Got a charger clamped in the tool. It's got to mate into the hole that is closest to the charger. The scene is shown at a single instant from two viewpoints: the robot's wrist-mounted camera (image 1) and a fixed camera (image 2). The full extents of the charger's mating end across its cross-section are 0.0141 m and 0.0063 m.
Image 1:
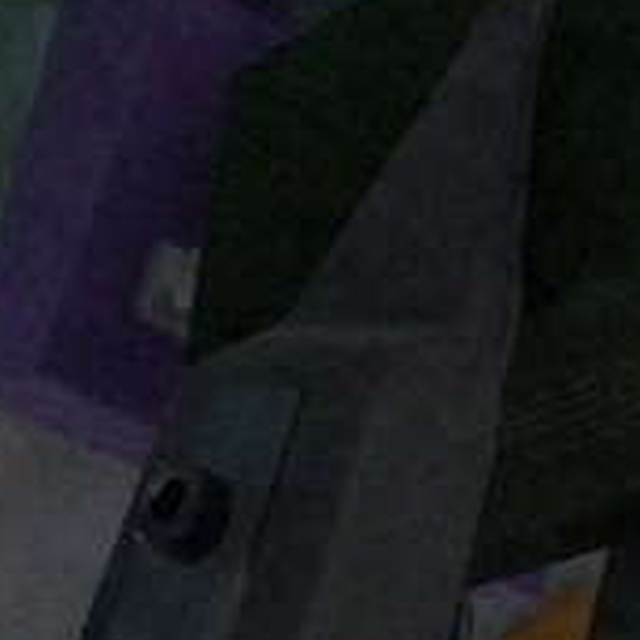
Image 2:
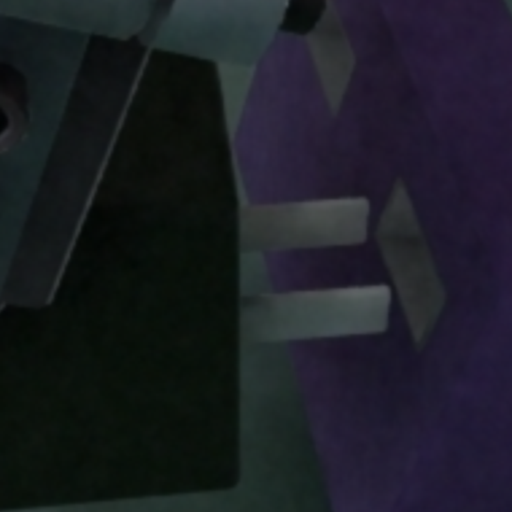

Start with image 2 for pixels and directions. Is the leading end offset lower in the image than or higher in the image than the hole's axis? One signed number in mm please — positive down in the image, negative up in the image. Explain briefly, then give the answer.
Leading end at (377, 262), hole at (408, 263)
Gap along the axis ≈ 4.3 mm
Pushed straight in, it lands at (415, 264)
Its miss has a component of 0.7 px down in the image
Scale that way ≈ 9.56 px/mm
Offset = 0.7 / 9.56 = 0.1 mm
Answer: +0.1
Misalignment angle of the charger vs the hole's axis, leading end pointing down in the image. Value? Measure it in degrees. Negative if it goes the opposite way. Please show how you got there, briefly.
Leading end at (377, 262)
20 mm back along its center line: (183, 278)
If it were straight, that would be at (190, 256)
The difference has a component of 22.2 px down in the image
At about 9.98 px/mm, that's 22.2 / 9.98 = 2.2 mm
Its rear end leans asin(2.2 / 20) = 6° that way, so its leading end points up in the image
Answer: -6
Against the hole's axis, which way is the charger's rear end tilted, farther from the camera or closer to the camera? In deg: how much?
farther, 13°
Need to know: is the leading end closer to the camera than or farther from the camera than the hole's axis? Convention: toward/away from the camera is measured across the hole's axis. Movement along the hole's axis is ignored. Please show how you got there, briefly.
Image 2: leading end at (377, 262), hole at (408, 263)
Image 1: leading end at (223, 307), hole at (211, 307)
Let g be the gap along the axis, d the offset away from image 2's camera, and s the offset downward in image 2
s ≈ 0.1 mm
In image 2 it looks 3.2 mm out along the axis: 0.91 g + 0.41 d = 3.2
In image 1 it looks 1.2 mm out along the axis: 0.6 g + 0.78 d - 0.16 s = 1.2
Solving: g = 4.3 mm, d = -1.8 mm
Answer: closer
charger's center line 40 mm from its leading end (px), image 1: (531, 164)
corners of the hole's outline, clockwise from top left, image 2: (400, 183), (442, 292), (417, 345), (378, 237)
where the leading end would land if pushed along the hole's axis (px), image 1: (199, 313)
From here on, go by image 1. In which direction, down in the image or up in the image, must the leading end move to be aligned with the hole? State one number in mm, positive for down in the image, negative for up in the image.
-0.3
